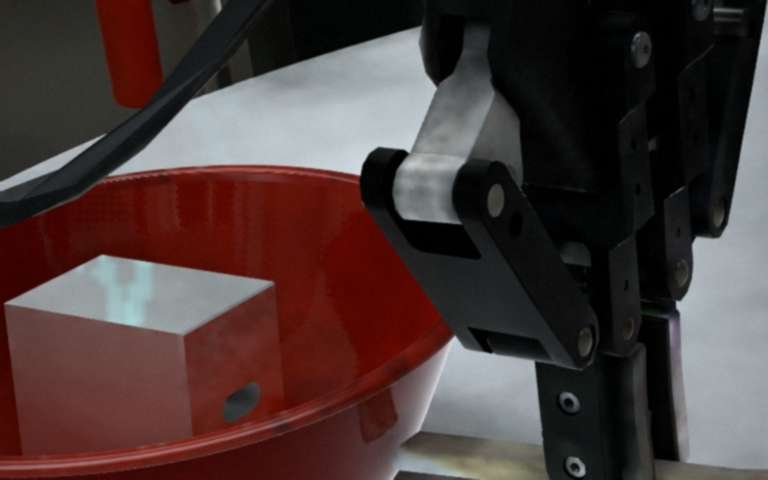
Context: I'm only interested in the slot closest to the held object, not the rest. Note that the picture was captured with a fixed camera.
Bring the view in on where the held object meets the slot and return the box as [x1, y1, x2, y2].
[150, 10, 620, 480]
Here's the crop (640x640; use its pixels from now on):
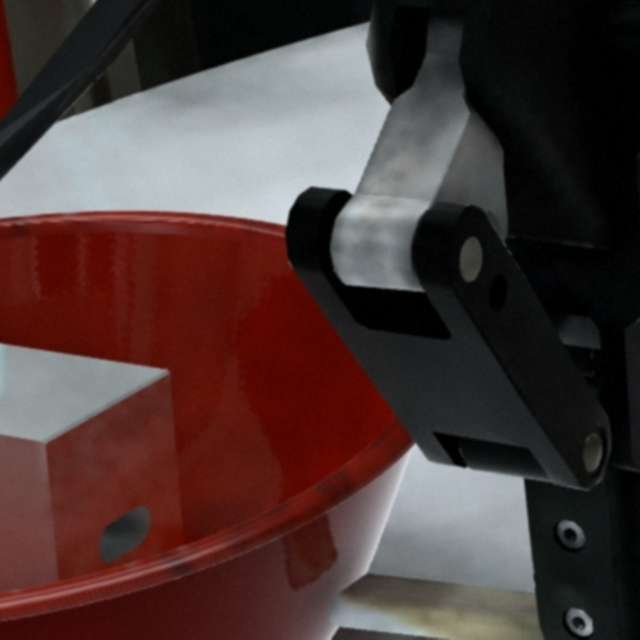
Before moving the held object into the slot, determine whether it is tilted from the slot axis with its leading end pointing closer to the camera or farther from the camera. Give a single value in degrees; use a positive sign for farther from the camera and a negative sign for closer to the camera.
2
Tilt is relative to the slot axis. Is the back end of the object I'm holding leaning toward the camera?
Yes.
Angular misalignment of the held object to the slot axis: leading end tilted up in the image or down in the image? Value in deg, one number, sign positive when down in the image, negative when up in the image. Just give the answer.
4
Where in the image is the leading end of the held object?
x=348, y=599
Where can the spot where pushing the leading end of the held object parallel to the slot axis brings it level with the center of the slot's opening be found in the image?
x=121, y=555
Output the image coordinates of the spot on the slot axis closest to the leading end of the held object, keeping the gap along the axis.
x=351, y=577
